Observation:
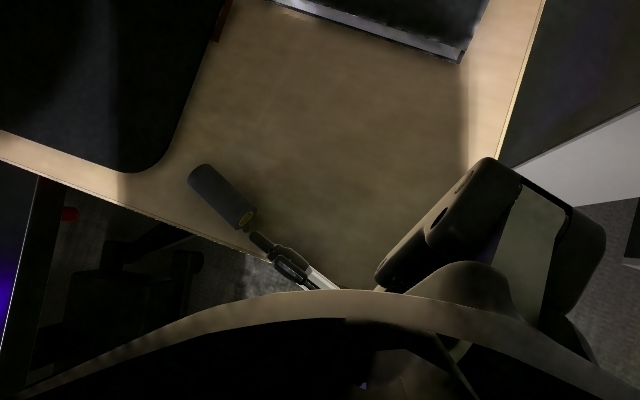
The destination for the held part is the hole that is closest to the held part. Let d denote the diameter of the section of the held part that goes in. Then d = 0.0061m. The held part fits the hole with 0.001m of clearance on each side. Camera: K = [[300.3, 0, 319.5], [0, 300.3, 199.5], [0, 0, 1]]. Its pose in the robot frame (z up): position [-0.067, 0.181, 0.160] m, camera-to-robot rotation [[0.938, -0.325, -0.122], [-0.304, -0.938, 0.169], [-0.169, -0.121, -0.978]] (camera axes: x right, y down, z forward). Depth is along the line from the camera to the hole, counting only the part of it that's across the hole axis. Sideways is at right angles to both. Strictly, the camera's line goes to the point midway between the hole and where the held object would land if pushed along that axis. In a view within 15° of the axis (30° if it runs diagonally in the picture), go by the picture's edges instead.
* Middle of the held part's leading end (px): (251, 234)
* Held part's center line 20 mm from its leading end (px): (282, 258)
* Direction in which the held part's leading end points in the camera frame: [-0.80, -0.59, 0.08]
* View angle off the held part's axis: 79°
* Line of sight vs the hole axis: 70°
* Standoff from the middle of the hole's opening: 7 mm
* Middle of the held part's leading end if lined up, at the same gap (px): (255, 227)
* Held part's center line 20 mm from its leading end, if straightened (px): (279, 261)
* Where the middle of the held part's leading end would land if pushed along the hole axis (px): (241, 225)

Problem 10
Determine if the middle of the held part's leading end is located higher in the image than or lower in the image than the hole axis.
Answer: Lower

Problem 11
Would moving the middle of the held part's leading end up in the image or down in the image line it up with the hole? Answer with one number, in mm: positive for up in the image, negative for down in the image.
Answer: 4

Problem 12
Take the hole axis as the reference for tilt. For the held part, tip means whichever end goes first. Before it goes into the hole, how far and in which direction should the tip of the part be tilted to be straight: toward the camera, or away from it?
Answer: 6° away from the camera

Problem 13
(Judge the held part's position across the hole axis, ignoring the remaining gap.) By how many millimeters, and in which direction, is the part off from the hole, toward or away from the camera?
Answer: 2 mm away from the camera

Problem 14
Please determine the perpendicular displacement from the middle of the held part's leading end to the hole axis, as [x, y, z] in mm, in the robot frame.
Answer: [3.6, 2.2, 1.3]

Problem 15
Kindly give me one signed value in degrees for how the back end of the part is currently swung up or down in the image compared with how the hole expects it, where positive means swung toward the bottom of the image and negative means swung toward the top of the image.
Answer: -6°

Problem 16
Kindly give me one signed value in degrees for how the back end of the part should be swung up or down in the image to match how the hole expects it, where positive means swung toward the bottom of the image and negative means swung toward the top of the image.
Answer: +6°

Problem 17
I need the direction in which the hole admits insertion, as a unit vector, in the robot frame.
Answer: [-0.51, 0.86, 0.00]

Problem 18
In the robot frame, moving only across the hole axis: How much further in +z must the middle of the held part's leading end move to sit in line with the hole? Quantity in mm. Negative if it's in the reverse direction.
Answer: 1
